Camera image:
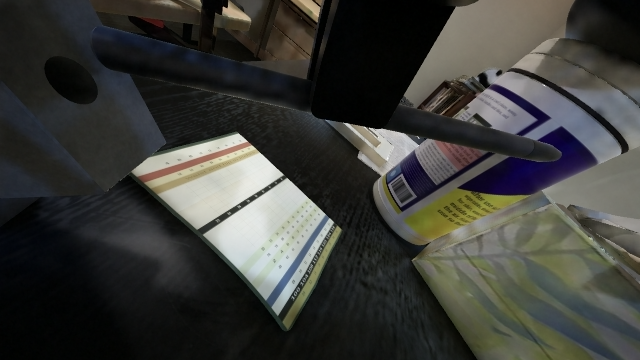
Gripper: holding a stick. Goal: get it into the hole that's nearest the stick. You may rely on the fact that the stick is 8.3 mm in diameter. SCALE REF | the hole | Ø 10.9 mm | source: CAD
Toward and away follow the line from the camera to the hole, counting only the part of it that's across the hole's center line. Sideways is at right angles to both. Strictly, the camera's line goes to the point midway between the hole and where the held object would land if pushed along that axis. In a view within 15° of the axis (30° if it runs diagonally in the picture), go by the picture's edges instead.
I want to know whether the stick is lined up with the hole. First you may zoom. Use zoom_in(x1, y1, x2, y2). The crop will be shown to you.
zoom_in(0, 0, 350, 350)
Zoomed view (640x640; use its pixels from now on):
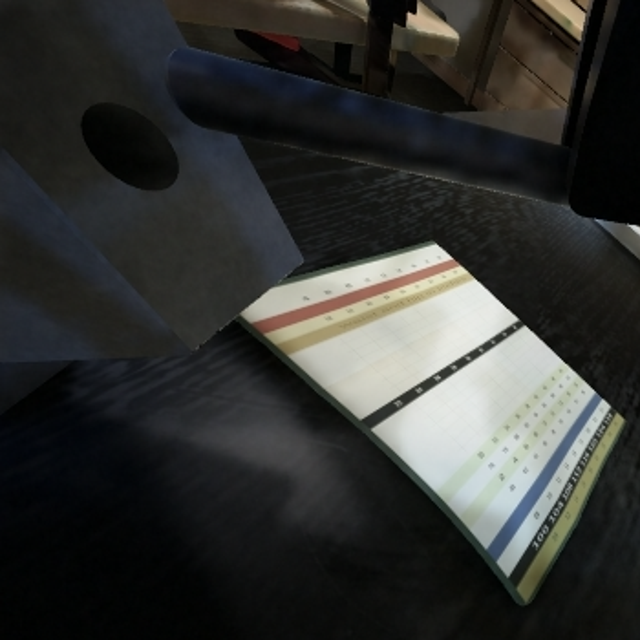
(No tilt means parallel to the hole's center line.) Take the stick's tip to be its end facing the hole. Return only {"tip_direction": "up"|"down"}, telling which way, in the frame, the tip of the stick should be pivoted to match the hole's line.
{"tip_direction": "down"}
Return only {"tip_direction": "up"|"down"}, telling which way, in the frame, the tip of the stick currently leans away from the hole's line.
{"tip_direction": "up"}
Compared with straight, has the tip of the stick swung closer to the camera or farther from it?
closer
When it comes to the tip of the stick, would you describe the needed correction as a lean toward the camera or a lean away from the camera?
Away
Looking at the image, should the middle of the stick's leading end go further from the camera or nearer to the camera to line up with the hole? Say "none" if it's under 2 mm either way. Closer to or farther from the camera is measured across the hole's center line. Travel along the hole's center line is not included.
further
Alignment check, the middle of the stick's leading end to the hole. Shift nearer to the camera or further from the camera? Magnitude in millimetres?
5.5 mm further
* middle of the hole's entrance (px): (135, 149)
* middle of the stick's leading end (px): (191, 87)
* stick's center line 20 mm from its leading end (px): (378, 132)
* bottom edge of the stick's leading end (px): (200, 127)
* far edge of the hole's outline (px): (172, 146)
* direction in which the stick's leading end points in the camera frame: [-0.96, -0.12, -0.27]
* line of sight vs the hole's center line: 45°
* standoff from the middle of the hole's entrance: 15.8 mm
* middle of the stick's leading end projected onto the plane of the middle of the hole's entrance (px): (47, 87)
